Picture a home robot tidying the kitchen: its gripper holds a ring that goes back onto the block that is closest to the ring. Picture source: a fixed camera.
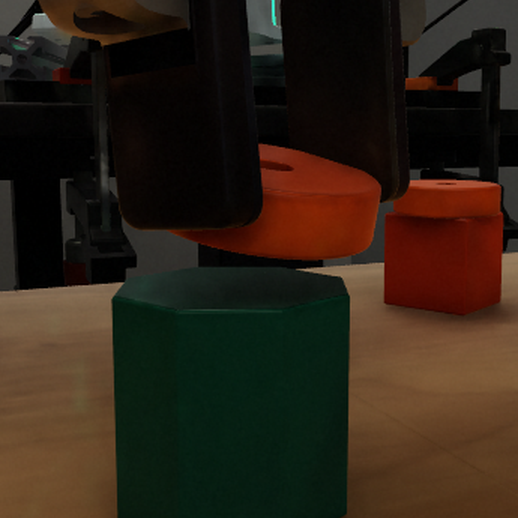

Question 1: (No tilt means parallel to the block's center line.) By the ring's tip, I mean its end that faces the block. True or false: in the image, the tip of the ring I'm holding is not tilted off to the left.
False
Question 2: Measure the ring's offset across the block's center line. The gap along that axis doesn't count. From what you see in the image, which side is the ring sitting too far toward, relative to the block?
The right
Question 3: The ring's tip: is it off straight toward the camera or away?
Away, by 8°.
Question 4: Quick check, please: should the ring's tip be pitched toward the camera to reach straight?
Yes
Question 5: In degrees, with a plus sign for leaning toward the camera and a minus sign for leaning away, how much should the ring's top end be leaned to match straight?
-8°
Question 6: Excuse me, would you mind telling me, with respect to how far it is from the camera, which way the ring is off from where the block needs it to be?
Too near the camera
